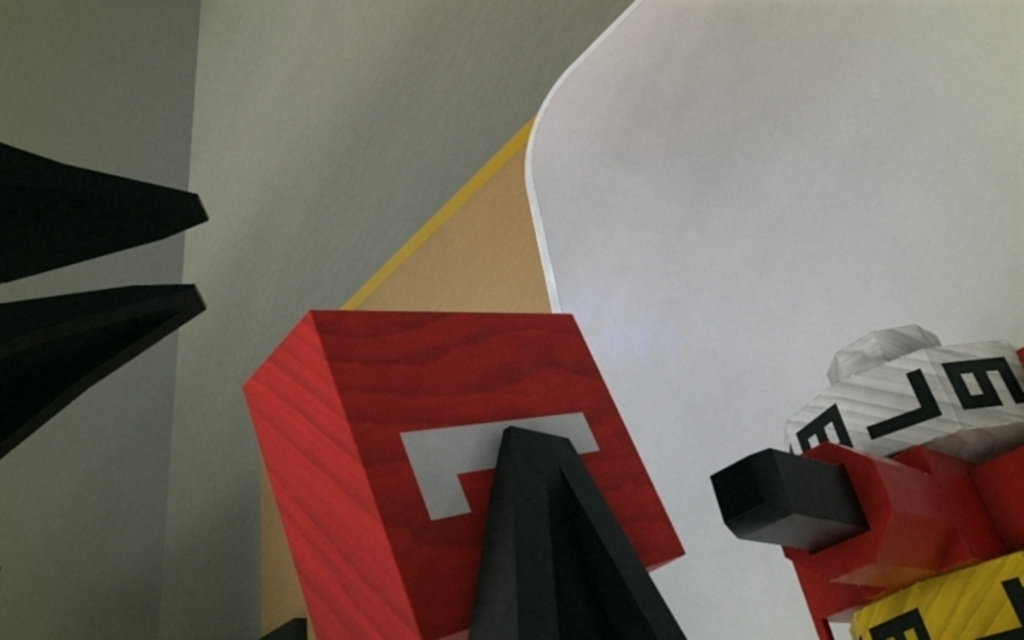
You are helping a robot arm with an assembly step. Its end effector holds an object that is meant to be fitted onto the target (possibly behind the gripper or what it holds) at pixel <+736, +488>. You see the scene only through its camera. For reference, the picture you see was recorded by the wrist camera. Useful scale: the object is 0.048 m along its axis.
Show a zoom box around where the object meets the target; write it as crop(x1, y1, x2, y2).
crop(380, 80, 940, 640)
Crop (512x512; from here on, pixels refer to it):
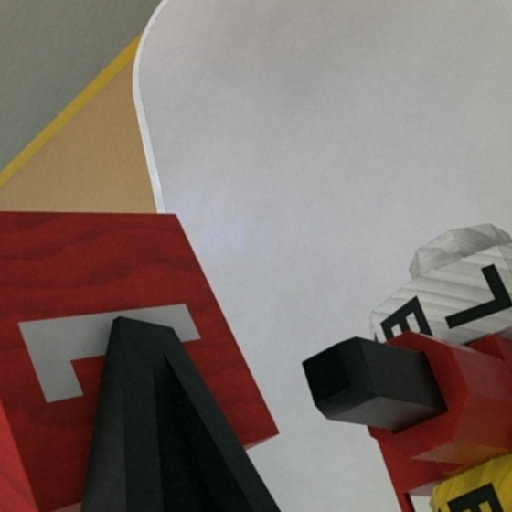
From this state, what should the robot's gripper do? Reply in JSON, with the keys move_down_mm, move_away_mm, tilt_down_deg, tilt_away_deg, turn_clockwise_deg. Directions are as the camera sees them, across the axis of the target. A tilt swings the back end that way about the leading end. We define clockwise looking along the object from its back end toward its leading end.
{"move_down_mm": 0.5, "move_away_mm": -8.0, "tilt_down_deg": -14, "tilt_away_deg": 8, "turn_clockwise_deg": 6}
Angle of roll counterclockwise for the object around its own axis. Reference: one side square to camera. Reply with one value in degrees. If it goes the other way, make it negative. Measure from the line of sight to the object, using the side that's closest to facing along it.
18
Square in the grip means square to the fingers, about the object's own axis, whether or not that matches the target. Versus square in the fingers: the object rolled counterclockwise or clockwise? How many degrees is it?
Counterclockwise, 5 degrees
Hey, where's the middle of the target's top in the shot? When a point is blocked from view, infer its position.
(326, 373)
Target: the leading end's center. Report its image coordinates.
(187, 341)
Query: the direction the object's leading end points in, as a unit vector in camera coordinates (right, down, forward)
[0.70, 0.00, 0.72]
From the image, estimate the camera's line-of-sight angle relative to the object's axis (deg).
40 degrees
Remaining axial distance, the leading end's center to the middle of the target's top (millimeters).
28.1 mm
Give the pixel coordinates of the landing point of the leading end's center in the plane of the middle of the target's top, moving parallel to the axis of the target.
(292, 363)
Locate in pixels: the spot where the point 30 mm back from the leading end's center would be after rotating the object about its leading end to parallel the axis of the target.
(41, 311)
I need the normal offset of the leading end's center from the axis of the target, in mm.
8.1 mm
